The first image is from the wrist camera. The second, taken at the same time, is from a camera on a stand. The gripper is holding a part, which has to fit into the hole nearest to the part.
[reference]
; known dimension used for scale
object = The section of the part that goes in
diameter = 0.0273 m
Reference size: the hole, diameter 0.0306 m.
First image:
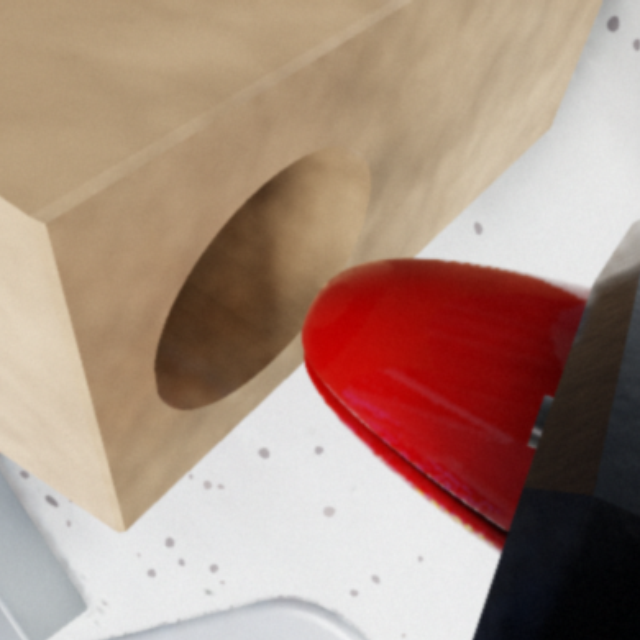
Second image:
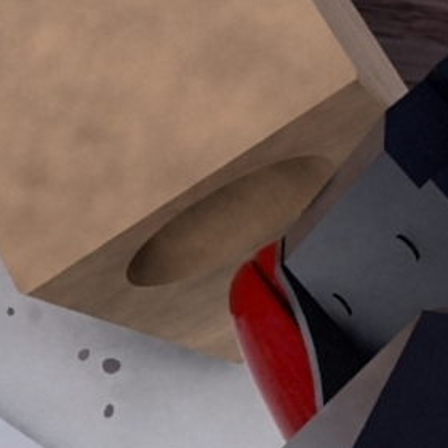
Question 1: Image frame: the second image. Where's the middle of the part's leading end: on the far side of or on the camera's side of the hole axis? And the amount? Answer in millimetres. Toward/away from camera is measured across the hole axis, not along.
0 mm

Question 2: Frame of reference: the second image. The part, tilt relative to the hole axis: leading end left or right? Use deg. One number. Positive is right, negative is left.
-11

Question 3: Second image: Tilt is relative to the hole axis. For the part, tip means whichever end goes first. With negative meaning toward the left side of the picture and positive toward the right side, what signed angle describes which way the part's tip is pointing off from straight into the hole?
-11°

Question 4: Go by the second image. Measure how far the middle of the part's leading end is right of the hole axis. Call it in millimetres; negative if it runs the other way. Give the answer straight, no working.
0
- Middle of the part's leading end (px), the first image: (320, 311)
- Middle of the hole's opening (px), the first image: (274, 282)
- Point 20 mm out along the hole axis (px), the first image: (441, 396)
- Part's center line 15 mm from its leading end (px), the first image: (455, 375)
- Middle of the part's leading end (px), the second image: (253, 256)
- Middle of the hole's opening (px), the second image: (230, 222)
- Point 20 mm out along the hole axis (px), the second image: (306, 354)
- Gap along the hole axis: 6 mm
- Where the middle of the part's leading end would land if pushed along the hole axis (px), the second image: (232, 221)
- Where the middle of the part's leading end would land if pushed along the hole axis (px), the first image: (274, 280)

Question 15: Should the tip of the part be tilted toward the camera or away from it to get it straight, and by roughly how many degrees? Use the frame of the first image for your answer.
Toward the camera, 6°

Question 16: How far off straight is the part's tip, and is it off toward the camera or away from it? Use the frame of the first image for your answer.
6°, away from the camera
